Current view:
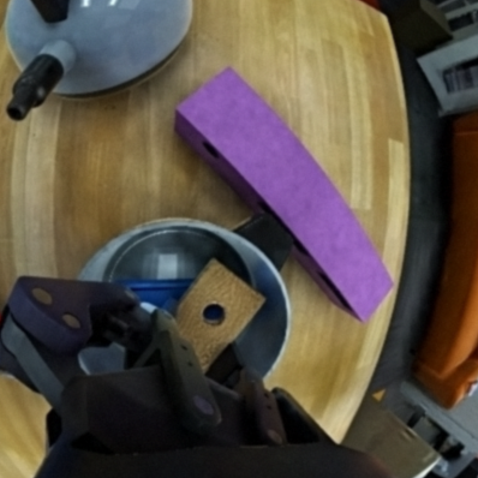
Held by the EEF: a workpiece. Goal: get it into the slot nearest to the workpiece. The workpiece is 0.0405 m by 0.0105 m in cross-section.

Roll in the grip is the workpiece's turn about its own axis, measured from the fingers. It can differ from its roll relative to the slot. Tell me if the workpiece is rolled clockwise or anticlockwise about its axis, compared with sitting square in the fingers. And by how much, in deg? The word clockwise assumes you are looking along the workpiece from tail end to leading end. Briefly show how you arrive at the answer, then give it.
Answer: Across its leading end, its midline runs from [213, 257] to [265, 296]
Square in the fingers, that would run from [213, 257] to [264, 296]
So it's rolled about 1° anticlockwise
Answer: 1° anticlockwise
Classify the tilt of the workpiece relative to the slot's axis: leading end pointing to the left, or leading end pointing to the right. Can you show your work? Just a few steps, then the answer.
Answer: Leading end at [240, 277]
30 mm back along its center line: [209, 316]
If it were straight, that would be at [205, 312]
The difference has a component of 5.7 px to the right
At about 1.64 px/mm, that's 5.7 / 1.64 = 3.5 mm
Its tail end leans asin(3.5 / 30) = 7° that way, so its leading end points to the left
Answer: Left
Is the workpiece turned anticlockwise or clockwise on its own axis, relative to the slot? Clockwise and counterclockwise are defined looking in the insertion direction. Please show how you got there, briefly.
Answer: Across its leading end, its midline runs from [213, 257] to [265, 296]
Matched to the slot, that would run from [214, 258] to [263, 295]
So it's rolled about 10° anticlockwise
Answer: Anticlockwise
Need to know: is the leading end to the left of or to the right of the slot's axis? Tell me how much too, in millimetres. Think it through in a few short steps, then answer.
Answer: Leading end at [240, 277], slot at [284, 230]
Gap along the axis ≈ 40.9 mm
Pushed straight in, it lands at [286, 229]
Its miss has a component of 0.4 px to the right
Scale that way ≈ 1.6 px/mm
Offset = 0.4 / 1.6 = 0.2 mm
Answer: 0.2 mm right
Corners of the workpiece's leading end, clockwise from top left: [212, 256], [262, 295], [267, 298], [214, 258]
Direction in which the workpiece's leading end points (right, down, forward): [0.61, -0.79, 0.06]
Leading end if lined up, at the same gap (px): [239, 277]
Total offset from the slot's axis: 4.3 mm
